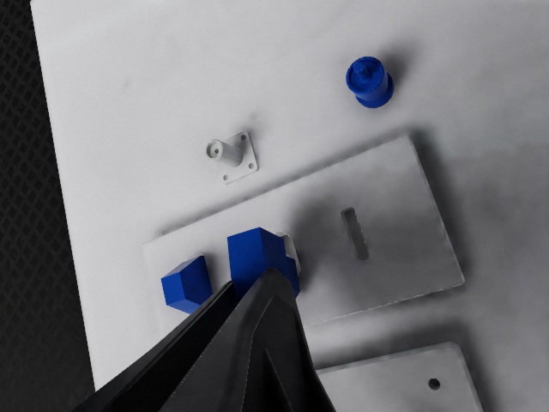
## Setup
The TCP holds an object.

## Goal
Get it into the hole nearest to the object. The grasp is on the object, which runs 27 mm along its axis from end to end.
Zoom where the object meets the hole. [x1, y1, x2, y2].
[190, 190, 360, 360]
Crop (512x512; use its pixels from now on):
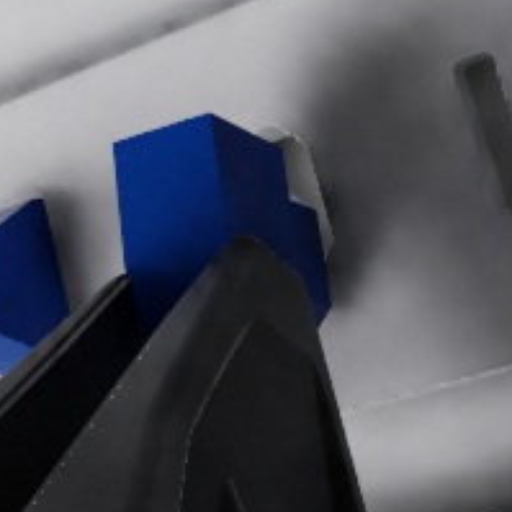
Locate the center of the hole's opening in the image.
(282,204)
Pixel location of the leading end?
(291,266)
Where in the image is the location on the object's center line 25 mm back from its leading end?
(180,231)
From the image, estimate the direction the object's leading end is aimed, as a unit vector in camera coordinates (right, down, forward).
[0.46, 0.28, 0.84]
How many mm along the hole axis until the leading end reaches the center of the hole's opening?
2.4 mm
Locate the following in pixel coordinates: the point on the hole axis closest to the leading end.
(273,204)
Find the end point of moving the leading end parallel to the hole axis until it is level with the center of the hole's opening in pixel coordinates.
(300,265)
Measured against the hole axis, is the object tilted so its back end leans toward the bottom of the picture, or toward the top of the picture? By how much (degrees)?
up, 11°
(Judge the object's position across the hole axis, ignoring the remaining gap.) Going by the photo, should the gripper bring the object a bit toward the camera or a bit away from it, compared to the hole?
A bit away from the camera, 1.6 mm.
